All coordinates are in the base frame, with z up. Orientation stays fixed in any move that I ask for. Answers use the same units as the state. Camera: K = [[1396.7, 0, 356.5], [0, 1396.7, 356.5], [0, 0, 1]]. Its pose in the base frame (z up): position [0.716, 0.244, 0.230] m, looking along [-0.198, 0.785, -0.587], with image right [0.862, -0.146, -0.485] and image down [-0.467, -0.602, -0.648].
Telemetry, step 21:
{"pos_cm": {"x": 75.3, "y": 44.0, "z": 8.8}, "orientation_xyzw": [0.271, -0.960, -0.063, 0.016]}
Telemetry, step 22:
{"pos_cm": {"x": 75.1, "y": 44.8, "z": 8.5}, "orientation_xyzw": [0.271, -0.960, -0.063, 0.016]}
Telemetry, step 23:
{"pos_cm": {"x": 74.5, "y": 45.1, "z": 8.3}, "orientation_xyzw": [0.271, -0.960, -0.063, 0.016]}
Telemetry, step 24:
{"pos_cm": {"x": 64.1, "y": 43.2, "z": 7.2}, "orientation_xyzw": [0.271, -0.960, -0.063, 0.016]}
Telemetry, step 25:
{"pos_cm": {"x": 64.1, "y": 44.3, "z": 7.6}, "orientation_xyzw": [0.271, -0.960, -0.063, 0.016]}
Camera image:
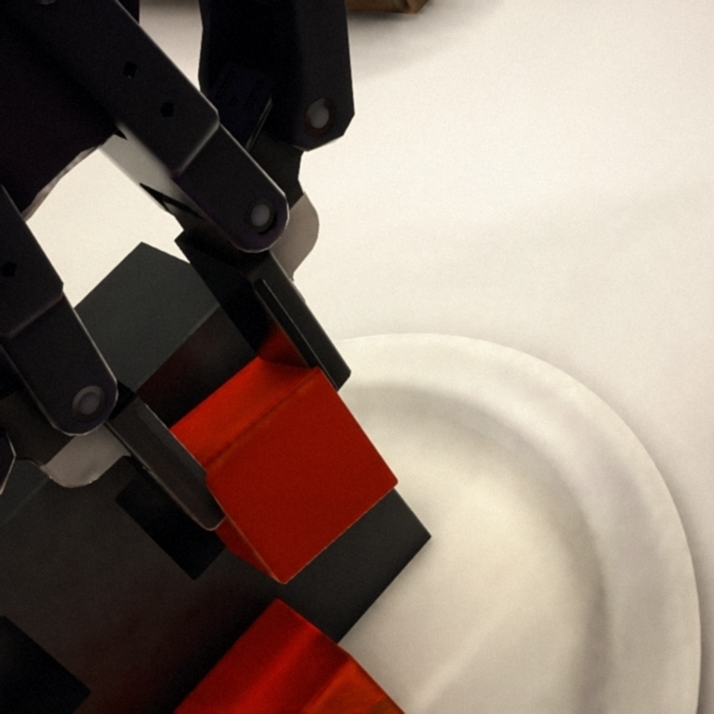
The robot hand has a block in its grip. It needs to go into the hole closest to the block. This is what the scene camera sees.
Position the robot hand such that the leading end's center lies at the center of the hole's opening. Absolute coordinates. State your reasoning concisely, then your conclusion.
Now at {"x": 64.1, "y": 44.3, "z": 7.6}
Move by {"x": -1.4, "y": 0.5, "z": -0.7}
x: 64.1 - 1.4 = 62.7
y: 44.3 + 0.5 = 44.8
z: 7.6 - 0.7 = 6.9
Answer: {"x": 62.7, "y": 44.8, "z": 6.9}
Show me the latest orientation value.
[0.271, -0.960, -0.063, 0.016]
